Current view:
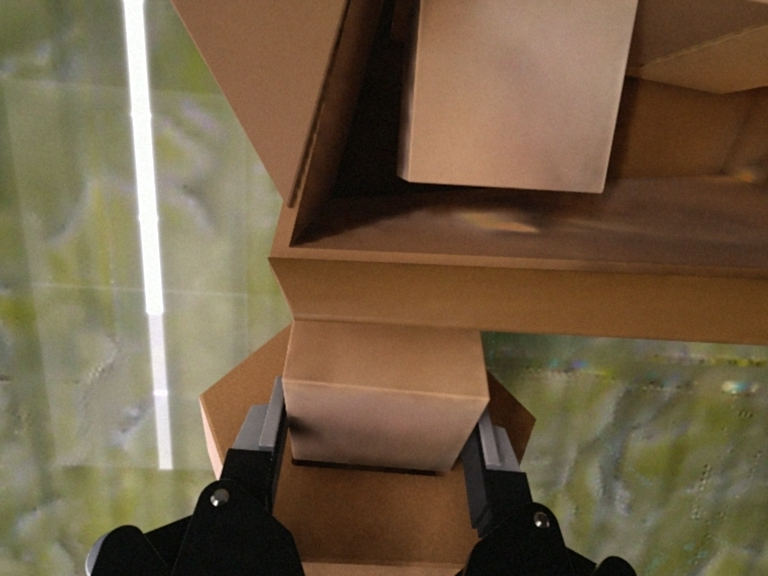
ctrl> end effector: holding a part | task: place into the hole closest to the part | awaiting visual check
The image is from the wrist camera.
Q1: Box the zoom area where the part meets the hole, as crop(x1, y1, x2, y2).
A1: crop(180, 170, 530, 520)
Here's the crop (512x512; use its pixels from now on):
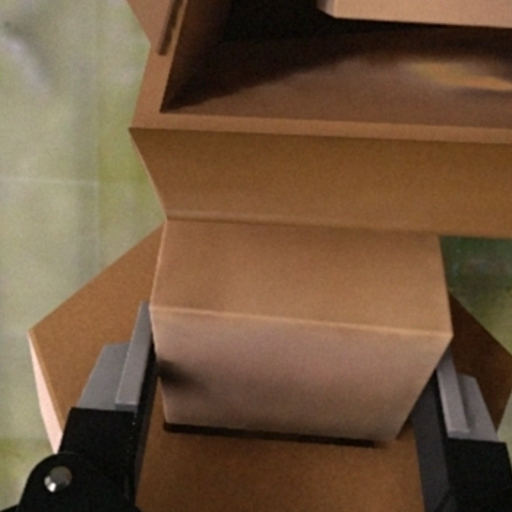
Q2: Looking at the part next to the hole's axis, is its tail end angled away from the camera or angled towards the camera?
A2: Towards
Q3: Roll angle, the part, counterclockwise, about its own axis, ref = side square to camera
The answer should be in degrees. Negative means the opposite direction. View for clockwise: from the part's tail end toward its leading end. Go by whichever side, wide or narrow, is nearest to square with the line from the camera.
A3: 9
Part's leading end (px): [285, 326]
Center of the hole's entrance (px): [281, 346]
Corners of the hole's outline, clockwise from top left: [190, 265], [372, 279], [397, 449], [161, 435]
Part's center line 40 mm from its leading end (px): [301, 247]
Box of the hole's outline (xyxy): [161, 265, 397, 449]
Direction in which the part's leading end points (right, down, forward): [-0.11, 0.63, 0.77]
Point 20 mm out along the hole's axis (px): [289, 296]
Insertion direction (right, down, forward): [-0.12, 0.82, 0.57]
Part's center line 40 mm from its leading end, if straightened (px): [302, 213]
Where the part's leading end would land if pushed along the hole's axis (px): [281, 347]
